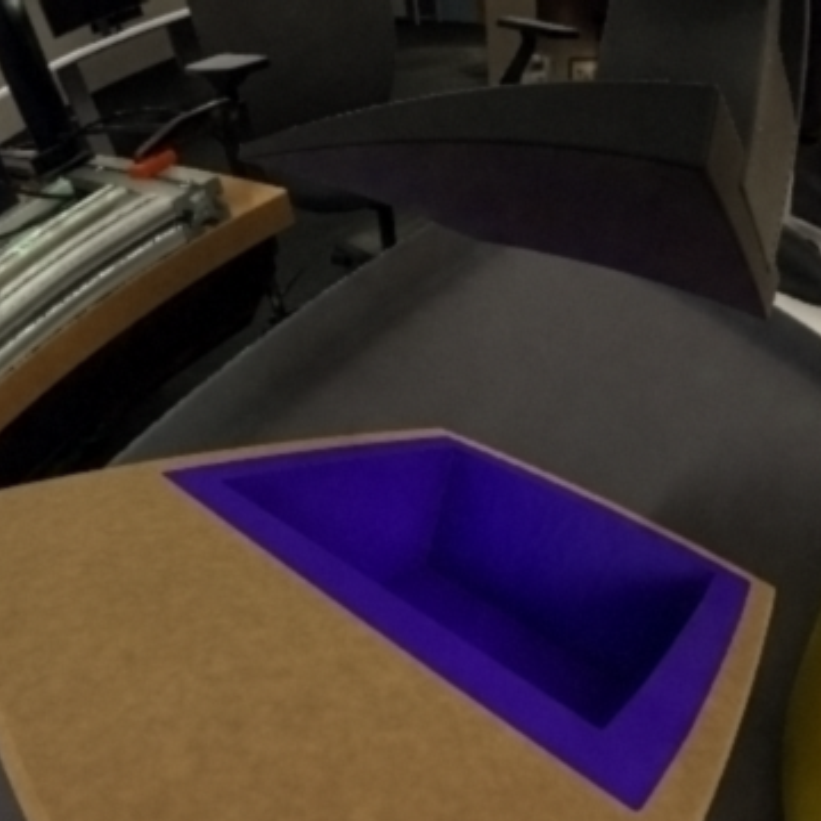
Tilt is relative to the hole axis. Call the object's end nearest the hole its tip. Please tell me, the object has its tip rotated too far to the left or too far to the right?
Too far to the left.

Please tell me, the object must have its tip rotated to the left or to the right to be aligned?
To the right.

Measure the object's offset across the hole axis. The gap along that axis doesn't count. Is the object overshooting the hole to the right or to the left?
left
